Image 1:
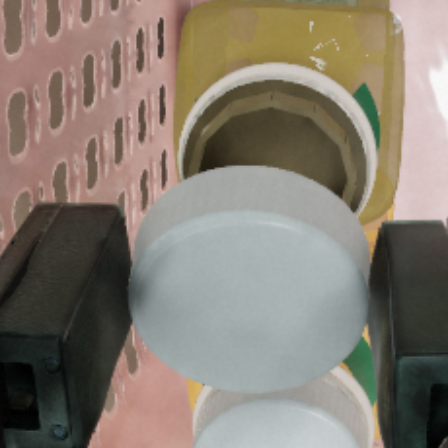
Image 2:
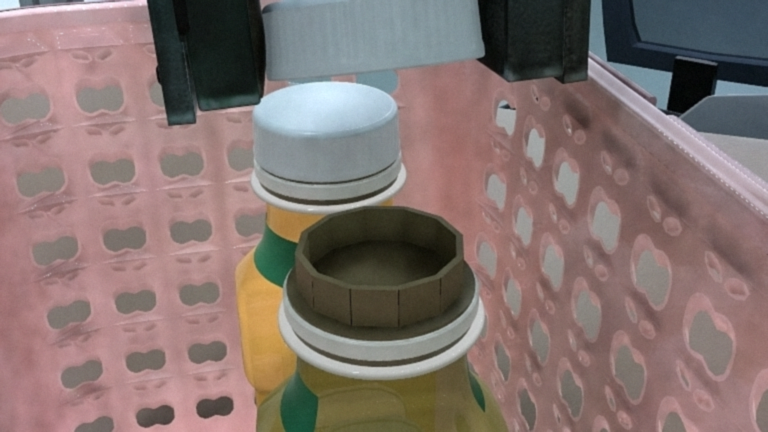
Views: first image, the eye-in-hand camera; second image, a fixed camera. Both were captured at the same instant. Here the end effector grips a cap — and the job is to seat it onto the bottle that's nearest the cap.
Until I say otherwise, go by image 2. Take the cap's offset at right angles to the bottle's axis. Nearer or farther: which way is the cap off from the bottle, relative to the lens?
Farther
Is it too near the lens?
No
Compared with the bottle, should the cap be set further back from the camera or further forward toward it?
Further forward
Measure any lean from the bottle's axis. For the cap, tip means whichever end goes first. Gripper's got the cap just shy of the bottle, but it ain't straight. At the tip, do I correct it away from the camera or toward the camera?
Away
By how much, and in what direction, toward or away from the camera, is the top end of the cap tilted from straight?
17° away from the camera
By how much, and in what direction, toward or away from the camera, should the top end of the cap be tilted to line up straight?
17° toward the camera
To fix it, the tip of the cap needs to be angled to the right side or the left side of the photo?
It needs to be angled to the left side.
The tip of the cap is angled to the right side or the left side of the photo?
It is angled to the right side.
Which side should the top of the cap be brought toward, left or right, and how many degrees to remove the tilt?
Right, 6°
